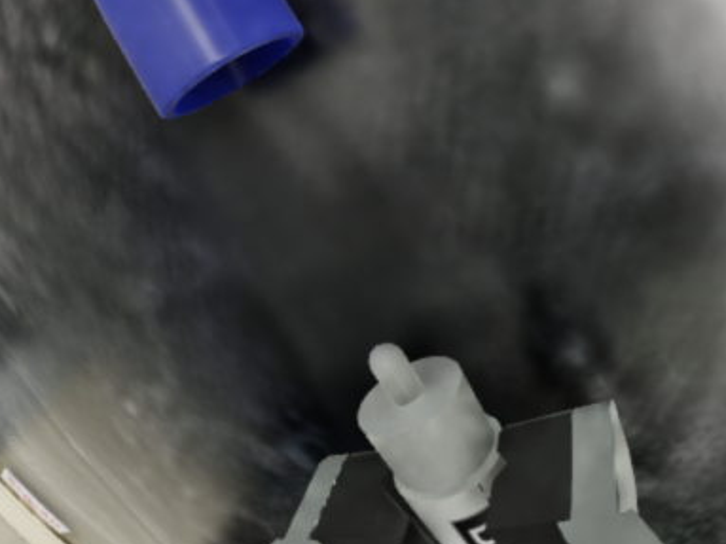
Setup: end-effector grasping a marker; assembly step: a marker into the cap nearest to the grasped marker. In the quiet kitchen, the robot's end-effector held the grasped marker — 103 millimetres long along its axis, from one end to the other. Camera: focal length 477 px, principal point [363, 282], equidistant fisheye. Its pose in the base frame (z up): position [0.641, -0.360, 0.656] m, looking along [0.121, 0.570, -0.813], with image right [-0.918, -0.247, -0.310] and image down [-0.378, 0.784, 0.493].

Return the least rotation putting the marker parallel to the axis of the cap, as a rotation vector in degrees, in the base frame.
[-1, -1, -1]
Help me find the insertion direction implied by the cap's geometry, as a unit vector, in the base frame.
[0.72, -0.69, 0.01]
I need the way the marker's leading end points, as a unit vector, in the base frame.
[0.73, -0.68, -0.01]
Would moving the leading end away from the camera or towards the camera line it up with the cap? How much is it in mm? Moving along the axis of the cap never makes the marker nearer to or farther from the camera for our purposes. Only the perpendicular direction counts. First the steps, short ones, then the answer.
Leading end at [378, 346], cap at [233, 76]
Gap along the axis ≈ 33.6 mm
Pushed straight in, it lands at [213, 79]
Its miss has a component of 8.0 px towards the camera
Scale that way ≈ 1.82 px/mm
Offset = 8.0 / 1.82 = 4.4 mm
=> Away, 4.4 mm
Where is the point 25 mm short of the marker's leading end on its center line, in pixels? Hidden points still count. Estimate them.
[466, 483]
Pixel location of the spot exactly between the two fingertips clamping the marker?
[476, 454]
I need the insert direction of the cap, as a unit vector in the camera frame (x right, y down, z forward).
[-0.49, -0.81, -0.32]
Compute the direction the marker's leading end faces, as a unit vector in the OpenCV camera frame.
[-0.50, -0.82, -0.29]
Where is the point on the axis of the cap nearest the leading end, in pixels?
[384, 324]
